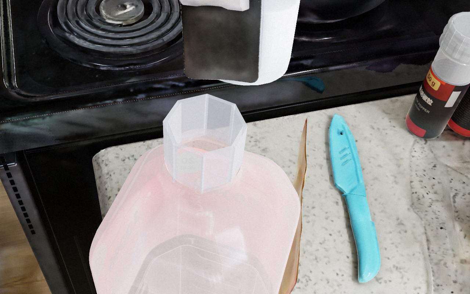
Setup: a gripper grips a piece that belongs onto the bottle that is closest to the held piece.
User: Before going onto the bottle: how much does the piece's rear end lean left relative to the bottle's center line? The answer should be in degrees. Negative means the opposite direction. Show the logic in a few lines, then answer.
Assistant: Leading end at (238, 55)
10 mm back along its center line: (243, 27)
If it were straight, that would be at (241, 30)
The difference has a component of 2.2 px right
At about 3.27 px/mm, that's 2.2 / 3.27 = 0.7 mm
Its rear end leans asin(0.7 / 10) = 4° that way, so its leading end points left
Answer: -4
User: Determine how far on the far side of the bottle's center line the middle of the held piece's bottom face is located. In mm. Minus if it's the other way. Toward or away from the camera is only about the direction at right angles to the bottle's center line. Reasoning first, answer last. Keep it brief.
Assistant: Leading end at (238, 55), bottle at (205, 123)
Gap along the axis ≈ 16.9 mm
Pushed straight on, it lands at (234, 93)
Its miss has a component of 32.9 px farther from the camera
Scale that way ≈ 2.16 px/mm
Offset = 32.9 / 2.16 = 15.2 mm
Answer: 15.2
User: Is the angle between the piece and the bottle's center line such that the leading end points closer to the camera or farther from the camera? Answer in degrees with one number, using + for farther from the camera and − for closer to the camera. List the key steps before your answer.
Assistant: If it were straight, the piece would be seen about 50° from end-on
It's seen about 58° from end-on
Its rear end leans 58 - 50 = 8° farther from the camera, so its leading end points closer to the camera
Answer: -8
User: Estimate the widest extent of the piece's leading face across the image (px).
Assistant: 102 px
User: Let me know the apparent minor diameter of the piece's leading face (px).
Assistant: 56 px
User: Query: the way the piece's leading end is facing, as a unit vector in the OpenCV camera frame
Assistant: [-0.15, 0.73, 0.67]
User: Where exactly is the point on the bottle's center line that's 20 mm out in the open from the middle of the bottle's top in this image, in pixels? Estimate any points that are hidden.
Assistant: (207, 78)
